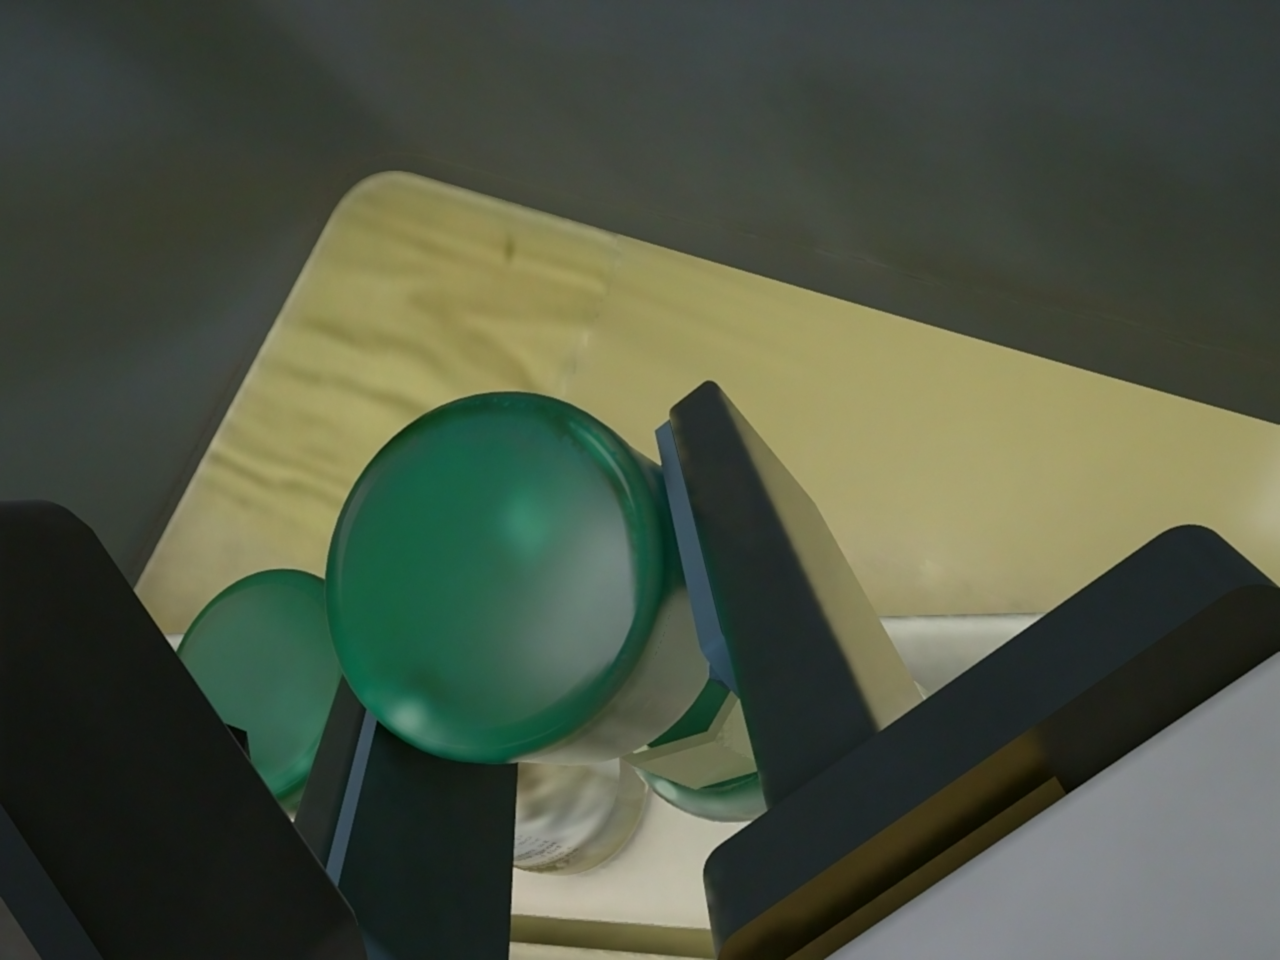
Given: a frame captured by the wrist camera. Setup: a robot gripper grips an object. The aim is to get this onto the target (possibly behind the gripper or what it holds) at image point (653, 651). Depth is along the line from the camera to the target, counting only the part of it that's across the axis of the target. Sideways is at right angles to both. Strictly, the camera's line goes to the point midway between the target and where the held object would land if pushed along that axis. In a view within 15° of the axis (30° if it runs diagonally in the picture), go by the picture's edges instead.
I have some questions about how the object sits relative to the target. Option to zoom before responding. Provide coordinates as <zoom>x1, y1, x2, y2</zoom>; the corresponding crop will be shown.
<zoom>370, 350, 980, 960</zoom>
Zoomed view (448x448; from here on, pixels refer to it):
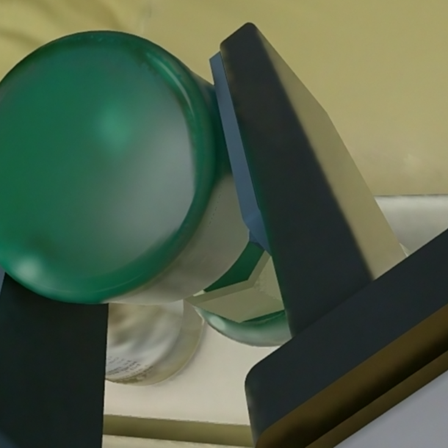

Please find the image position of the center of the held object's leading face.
(152, 185)

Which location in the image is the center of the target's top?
(208, 221)

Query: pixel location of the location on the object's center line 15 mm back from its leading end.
(108, 170)

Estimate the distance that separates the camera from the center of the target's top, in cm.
18.1 cm

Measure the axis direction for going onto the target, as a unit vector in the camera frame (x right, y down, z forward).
[0.43, 0.33, 0.84]

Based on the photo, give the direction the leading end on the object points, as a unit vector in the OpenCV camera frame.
[0.35, 0.21, 0.91]

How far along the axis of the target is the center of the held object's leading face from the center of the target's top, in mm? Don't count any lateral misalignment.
29 mm

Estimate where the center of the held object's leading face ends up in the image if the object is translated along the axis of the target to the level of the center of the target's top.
(232, 229)

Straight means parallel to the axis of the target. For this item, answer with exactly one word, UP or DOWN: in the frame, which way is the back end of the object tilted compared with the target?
DOWN

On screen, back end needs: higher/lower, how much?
Higher, 4°

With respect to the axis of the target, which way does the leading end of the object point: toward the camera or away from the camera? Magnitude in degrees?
Away, 8°

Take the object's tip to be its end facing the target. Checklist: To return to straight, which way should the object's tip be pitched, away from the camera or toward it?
The tip should be pitched 8° toward the camera.

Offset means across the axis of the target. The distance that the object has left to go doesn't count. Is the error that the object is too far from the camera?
No
